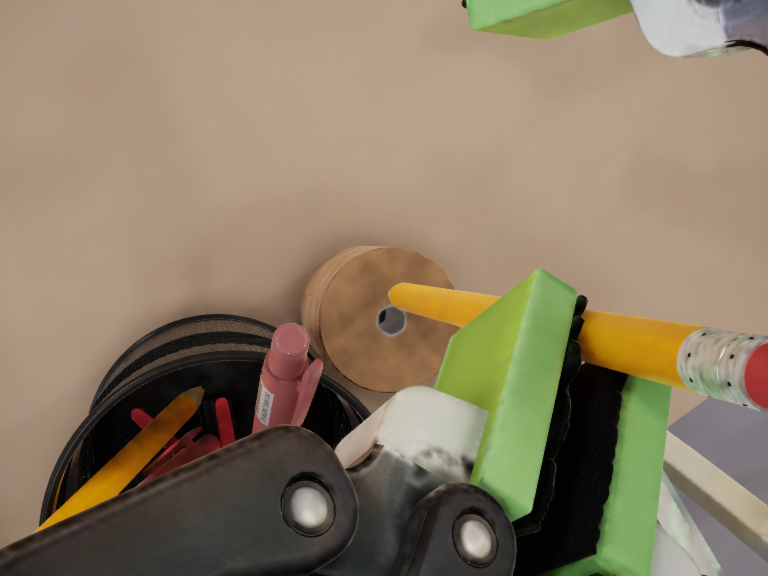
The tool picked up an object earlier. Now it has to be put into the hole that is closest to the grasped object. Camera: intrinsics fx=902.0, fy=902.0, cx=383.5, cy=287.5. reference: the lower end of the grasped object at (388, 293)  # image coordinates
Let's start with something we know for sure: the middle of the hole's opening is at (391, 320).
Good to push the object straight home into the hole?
No. Move the object 1.7 mm right and 8.3 mm down in the image. Then slide it straight in.

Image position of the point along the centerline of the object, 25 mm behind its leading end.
(408, 297)

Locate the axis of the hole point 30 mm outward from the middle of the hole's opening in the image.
(417, 330)

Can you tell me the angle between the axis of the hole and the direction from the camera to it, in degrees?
13.9

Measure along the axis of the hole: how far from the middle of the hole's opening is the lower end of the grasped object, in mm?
Unclear when looking along the axis: about 0 to 8 mm. A side view would settle it.

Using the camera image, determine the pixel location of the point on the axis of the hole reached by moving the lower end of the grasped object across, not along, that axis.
(394, 321)

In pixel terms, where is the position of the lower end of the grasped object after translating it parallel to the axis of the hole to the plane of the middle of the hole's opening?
(385, 292)

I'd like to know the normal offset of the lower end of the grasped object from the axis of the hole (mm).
8.4
